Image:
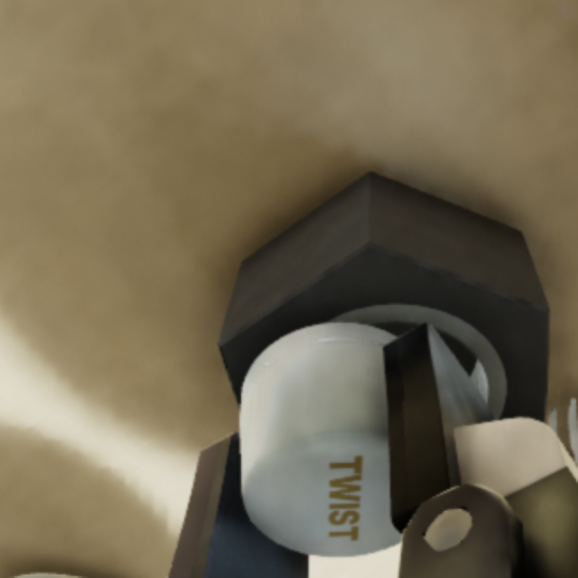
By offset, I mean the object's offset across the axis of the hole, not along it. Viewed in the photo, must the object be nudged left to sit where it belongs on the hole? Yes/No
No
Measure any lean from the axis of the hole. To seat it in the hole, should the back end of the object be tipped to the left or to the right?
left
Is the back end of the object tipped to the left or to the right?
right
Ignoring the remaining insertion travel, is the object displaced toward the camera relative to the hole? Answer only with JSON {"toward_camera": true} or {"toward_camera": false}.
{"toward_camera": true}
